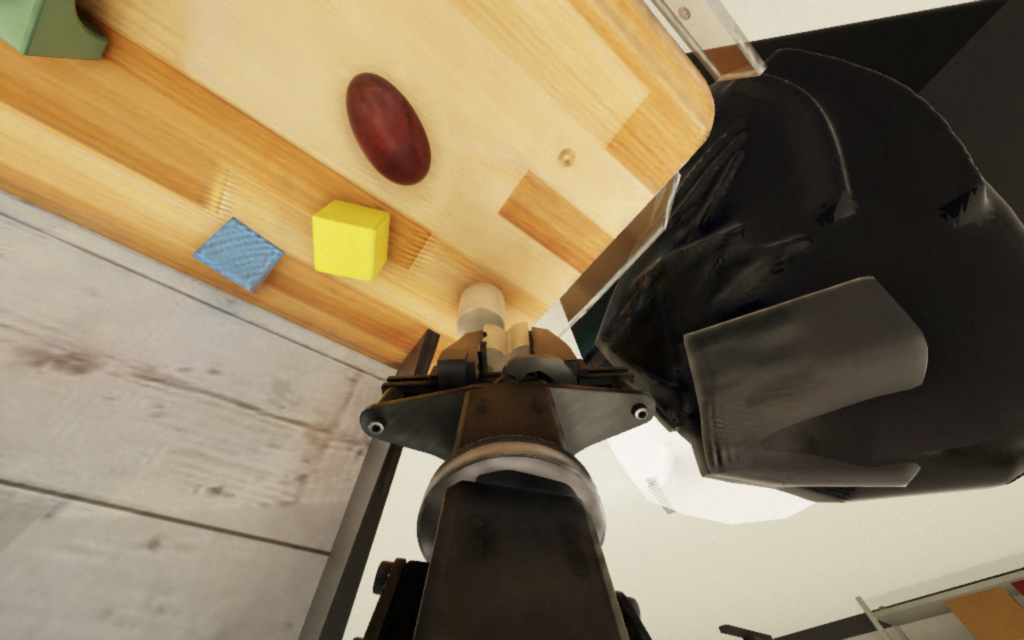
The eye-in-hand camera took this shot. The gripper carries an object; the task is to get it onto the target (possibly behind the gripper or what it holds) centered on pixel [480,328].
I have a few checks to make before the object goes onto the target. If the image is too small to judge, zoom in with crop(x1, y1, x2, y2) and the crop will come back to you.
crop(420, 260, 590, 430)
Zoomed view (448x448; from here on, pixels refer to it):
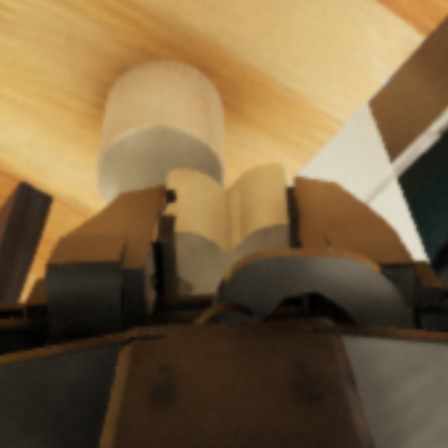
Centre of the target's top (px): (160, 180)
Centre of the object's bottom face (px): (229, 218)
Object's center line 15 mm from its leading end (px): (230, 255)
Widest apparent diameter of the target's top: 130 px
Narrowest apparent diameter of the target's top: 104 px
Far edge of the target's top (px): (161, 231)
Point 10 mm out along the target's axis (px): (159, 208)
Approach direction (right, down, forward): [-0.04, -0.57, 0.82]
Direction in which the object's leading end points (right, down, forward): [-0.03, -0.42, 0.91]
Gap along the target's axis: 14 mm
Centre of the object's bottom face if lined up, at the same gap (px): (158, 219)
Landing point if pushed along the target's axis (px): (227, 179)

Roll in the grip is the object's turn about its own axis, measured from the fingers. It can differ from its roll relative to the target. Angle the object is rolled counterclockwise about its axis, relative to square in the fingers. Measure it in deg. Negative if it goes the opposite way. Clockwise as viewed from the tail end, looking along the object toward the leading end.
+2.0

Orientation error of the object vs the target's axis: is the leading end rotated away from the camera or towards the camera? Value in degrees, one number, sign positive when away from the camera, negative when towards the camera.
+9.5

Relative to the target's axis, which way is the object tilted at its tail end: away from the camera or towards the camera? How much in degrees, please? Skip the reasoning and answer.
Towards, 9.5°
